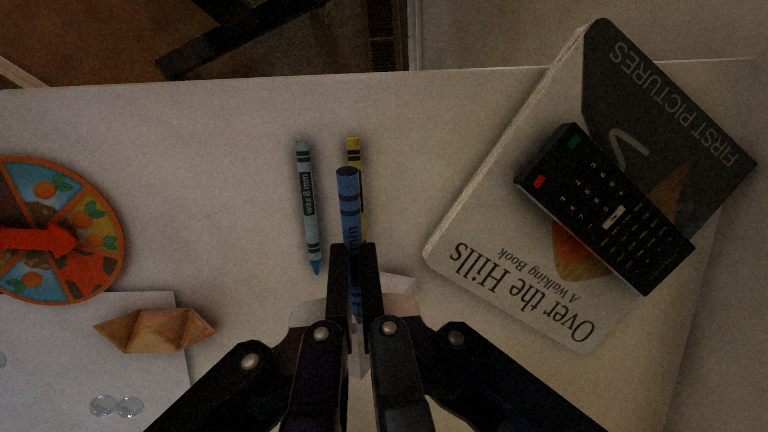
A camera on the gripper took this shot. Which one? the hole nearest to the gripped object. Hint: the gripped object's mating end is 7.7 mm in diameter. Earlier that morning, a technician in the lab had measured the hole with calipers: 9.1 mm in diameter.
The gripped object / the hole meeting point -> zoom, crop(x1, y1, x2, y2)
crop(310, 270, 410, 370)
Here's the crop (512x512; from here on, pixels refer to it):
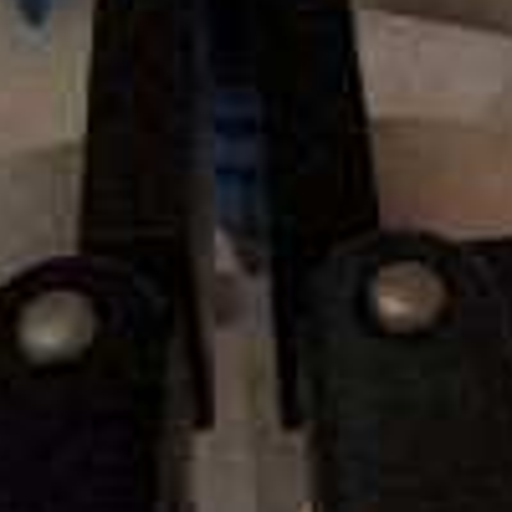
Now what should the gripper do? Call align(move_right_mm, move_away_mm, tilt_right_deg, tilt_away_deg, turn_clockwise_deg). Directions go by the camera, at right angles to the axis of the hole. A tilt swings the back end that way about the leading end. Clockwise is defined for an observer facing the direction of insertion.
align(-4.9, -0.2, 0, 19, 0)
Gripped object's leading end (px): (255, 269)
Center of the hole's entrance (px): (209, 301)
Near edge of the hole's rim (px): (211, 330)
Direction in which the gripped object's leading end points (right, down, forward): [0.01, 0.82, 0.57]
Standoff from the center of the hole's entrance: 2.8 mm
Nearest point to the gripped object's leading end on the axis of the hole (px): (206, 277)
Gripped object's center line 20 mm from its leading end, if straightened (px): (239, 91)
